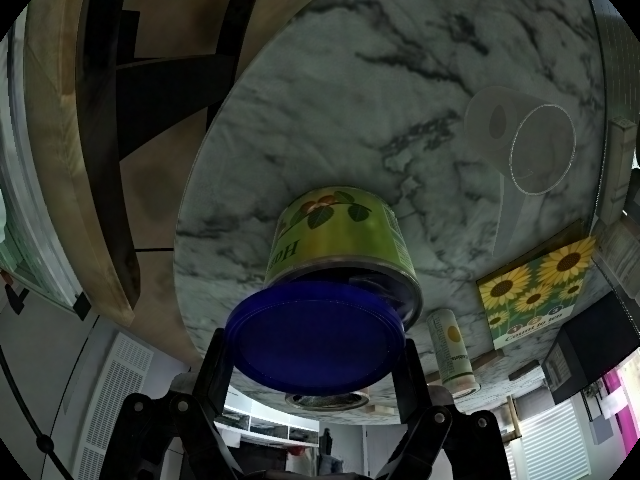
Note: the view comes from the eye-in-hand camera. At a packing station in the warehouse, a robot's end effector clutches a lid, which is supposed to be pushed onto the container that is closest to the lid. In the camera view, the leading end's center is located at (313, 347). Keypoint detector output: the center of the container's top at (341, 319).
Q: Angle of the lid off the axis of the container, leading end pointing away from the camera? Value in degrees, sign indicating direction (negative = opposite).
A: 8
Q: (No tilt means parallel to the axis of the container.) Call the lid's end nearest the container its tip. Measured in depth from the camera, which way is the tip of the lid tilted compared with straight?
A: Away from the camera
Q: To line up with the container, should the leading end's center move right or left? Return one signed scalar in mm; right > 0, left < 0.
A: 13.9
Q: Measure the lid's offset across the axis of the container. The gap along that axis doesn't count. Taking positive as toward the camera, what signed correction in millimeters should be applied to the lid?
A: +4.1 mm
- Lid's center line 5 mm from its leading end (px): (313, 356)
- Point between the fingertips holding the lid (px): (314, 330)
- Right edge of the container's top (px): (422, 314)
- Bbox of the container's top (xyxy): [258, 258, 424, 354]
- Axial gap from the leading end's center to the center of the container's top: 13.8 mm
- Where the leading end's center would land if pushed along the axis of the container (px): (314, 323)
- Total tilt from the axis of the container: 8°
